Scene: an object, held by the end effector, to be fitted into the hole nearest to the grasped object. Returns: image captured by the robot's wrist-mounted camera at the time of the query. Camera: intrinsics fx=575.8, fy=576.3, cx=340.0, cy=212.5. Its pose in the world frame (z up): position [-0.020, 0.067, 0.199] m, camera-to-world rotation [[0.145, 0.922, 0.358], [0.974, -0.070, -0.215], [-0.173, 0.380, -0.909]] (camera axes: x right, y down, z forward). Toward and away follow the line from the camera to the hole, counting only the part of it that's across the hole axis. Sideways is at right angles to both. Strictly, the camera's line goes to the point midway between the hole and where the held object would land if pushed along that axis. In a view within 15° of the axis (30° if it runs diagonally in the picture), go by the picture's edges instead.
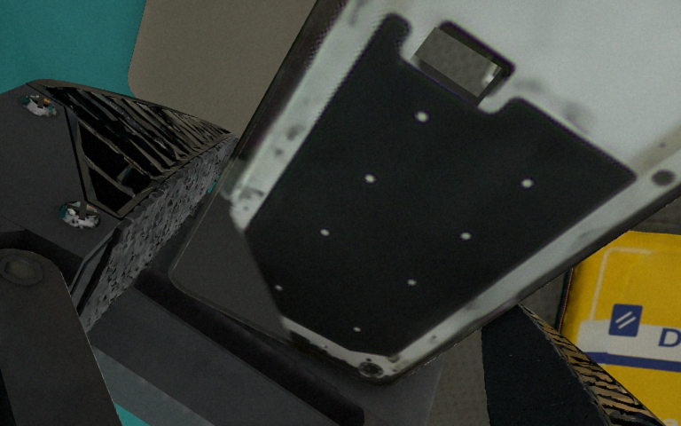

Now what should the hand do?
Twist the object 8.5 deg clockwise, as seen from its back end. Shift the object 1.9 mm to the left and 9.0 mm toward the viewer. Then push it straight in.
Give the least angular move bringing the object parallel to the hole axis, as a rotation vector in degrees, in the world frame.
[1, 1, 0]
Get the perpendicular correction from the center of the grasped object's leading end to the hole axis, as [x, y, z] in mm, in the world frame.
[-0.5, -4.8, 7.9]
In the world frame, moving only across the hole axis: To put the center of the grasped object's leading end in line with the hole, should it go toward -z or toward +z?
+z
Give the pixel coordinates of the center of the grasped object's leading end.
[278, 334]
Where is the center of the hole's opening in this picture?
[253, 350]
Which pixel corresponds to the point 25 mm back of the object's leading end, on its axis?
[314, 297]
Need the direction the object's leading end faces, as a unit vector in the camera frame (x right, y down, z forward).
[-0.48, 0.56, 0.68]
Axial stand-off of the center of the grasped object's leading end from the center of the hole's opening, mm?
2.0 mm
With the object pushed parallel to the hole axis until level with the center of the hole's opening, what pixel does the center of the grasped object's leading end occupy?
[275, 337]
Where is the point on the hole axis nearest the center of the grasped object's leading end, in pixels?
[255, 348]
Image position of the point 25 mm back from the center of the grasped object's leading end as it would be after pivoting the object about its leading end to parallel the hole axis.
[313, 298]
